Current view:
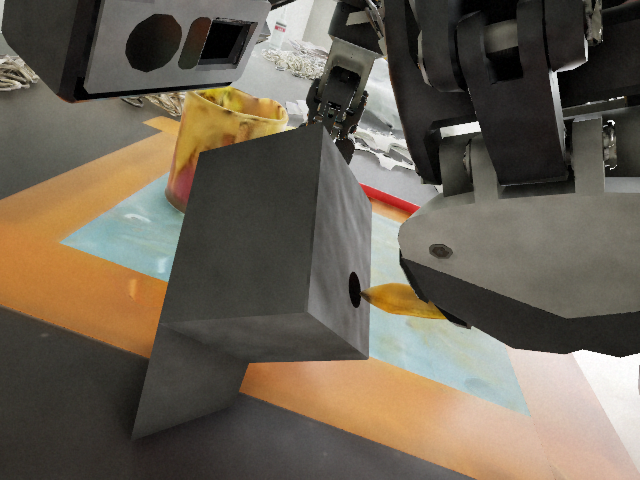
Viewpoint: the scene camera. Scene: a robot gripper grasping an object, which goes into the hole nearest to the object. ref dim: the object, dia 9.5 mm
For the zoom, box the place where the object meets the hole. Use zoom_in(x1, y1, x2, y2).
zoom_in(330, 240, 440, 350)
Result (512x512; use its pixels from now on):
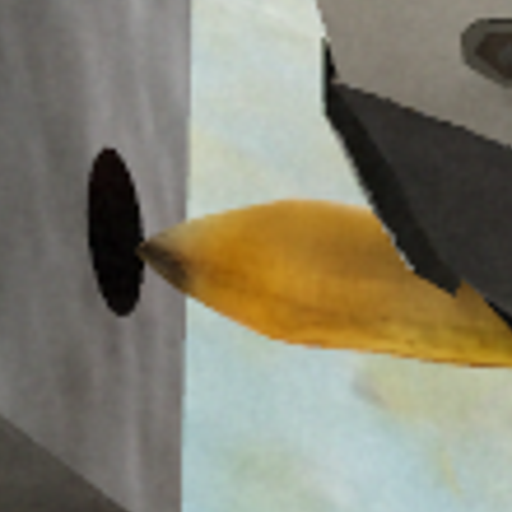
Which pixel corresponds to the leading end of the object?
(135, 248)
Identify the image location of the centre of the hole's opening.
(116, 231)
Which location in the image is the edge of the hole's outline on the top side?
(108, 146)
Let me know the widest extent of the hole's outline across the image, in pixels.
171 px
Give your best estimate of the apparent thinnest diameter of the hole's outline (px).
55 px
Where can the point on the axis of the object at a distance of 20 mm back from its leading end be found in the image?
(423, 290)
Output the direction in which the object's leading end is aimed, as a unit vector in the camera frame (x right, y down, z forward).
[-0.86, -0.07, 0.50]
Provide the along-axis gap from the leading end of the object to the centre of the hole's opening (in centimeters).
0.08 cm
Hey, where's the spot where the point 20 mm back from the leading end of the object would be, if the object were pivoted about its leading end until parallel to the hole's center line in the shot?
(432, 222)
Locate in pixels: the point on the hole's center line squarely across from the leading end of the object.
(128, 230)
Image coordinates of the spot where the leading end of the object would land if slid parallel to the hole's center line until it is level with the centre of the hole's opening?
(123, 249)
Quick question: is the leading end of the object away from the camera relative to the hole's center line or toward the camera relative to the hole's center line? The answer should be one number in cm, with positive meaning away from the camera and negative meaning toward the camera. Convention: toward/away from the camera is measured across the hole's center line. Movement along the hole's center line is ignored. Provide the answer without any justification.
0.12
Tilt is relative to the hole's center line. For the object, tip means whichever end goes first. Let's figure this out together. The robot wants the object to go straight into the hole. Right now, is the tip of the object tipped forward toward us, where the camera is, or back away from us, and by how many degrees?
Back away from us, 6.7 degrees.
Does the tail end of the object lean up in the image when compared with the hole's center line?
No
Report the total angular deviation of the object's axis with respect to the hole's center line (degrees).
13.6°
